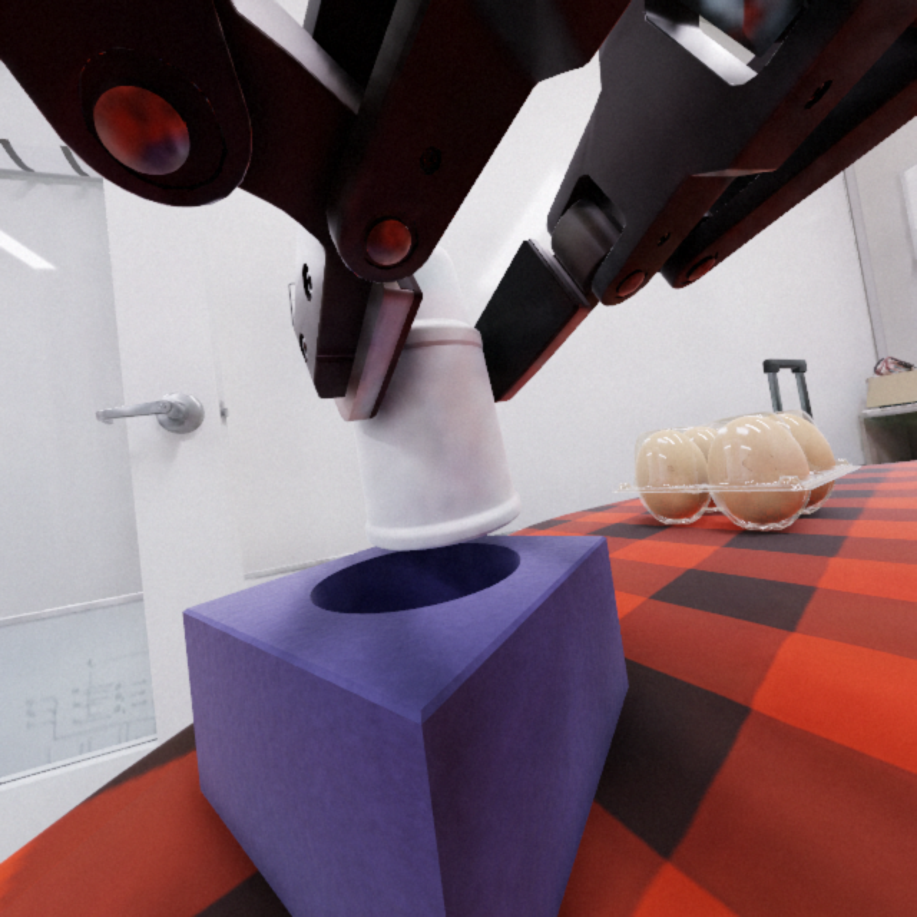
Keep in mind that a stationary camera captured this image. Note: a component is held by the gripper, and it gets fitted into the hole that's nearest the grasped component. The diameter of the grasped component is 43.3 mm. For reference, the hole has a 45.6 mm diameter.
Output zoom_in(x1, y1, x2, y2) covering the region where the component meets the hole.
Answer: zoom_in(250, 300, 690, 740)
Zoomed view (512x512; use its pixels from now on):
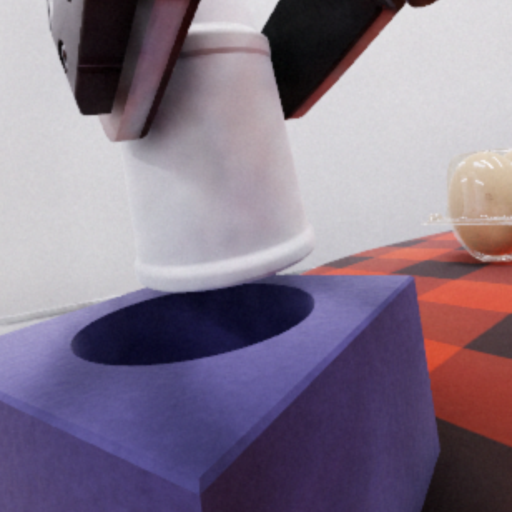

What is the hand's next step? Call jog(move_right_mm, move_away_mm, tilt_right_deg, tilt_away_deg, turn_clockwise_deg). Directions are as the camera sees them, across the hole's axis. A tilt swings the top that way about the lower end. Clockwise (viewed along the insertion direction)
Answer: jog(-7.9, -17.5, 3, 8, 0)
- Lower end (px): [227, 256]
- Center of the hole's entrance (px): [197, 313]
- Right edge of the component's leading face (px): [313, 238]
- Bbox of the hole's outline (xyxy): [70, 283, 314, 365]
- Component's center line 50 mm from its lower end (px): [188, 46]
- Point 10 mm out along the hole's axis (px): [191, 261]
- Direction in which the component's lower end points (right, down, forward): [0.18, 0.98, 0.10]
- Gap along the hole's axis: 8 mm
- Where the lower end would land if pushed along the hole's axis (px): [231, 287]
